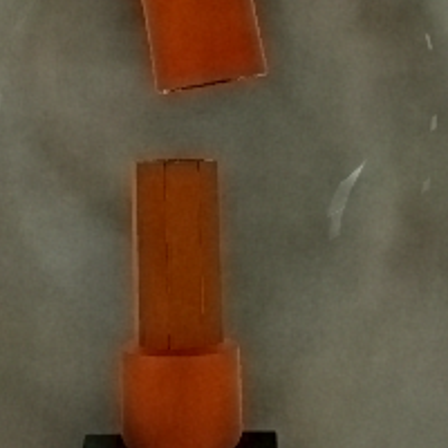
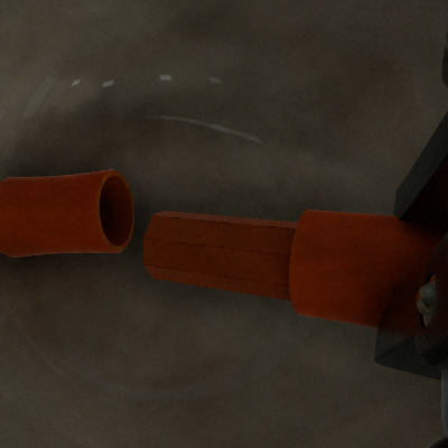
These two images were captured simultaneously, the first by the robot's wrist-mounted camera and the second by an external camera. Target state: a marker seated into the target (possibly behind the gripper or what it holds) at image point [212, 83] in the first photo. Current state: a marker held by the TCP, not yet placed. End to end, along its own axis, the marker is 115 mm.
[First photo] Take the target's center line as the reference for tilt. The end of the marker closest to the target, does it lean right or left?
It leans right.
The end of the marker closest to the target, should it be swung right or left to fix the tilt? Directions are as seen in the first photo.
It should be swung left.
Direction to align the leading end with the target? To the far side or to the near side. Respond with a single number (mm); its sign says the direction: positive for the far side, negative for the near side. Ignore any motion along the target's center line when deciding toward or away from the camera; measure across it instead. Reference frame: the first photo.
0.3
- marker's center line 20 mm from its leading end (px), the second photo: (262, 257)
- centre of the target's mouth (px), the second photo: (116, 210)
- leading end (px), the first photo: (173, 160)
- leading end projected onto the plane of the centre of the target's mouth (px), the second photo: (110, 245)
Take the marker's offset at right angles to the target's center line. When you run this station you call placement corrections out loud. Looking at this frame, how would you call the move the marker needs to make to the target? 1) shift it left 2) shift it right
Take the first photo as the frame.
2
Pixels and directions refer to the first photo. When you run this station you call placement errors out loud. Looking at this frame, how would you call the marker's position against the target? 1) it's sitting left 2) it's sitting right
1
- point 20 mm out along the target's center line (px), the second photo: (210, 205)
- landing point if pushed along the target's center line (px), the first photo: (162, 92)
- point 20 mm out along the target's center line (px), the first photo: (235, 214)
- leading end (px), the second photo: (158, 244)
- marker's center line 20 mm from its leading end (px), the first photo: (177, 296)
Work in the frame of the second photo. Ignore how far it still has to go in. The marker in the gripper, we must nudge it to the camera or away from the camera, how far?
Away from the camera, 3.4 mm.
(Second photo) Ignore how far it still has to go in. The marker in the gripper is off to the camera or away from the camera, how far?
To the camera, 3.4 mm.
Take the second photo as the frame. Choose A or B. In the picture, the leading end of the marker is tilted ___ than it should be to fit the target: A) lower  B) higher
B
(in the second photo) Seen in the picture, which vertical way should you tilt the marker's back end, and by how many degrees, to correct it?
Up, 7.6°
